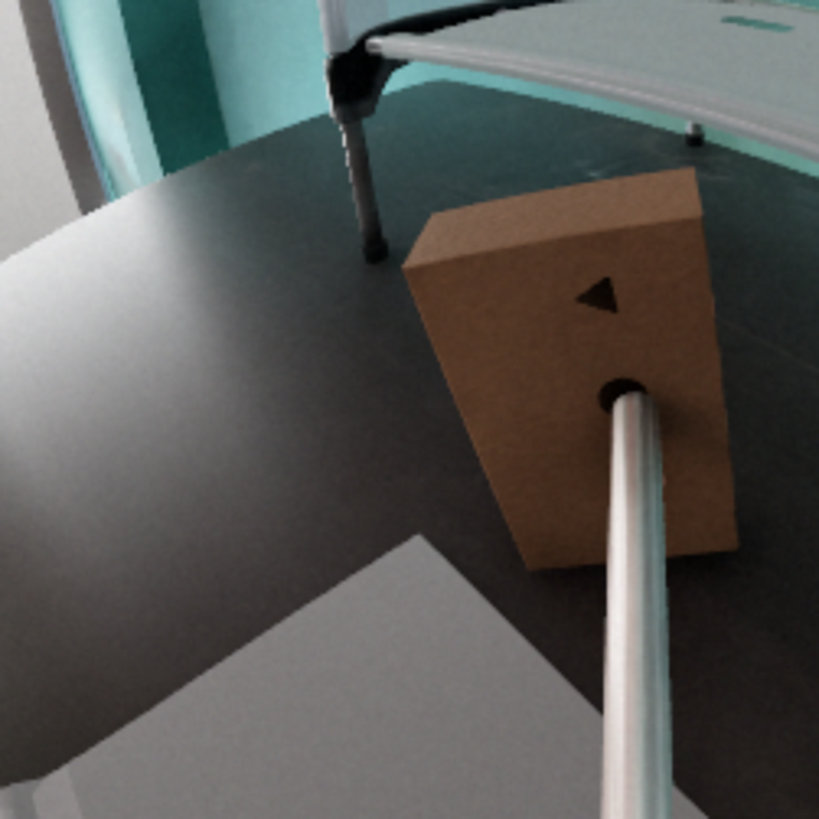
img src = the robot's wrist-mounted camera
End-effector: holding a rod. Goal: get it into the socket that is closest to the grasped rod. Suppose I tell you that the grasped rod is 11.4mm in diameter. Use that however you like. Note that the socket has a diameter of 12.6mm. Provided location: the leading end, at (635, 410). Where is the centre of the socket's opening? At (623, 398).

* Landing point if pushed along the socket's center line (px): (635, 407)
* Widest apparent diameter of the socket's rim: 51 px
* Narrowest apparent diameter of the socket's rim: 39 px
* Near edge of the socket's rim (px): (623, 377)
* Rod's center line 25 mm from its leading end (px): (636, 479)
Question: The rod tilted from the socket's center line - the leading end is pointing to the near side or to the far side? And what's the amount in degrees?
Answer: 1° to the far side
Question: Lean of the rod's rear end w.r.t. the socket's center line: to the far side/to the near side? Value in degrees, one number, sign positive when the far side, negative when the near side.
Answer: -1
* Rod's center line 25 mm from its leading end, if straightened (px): (635, 480)
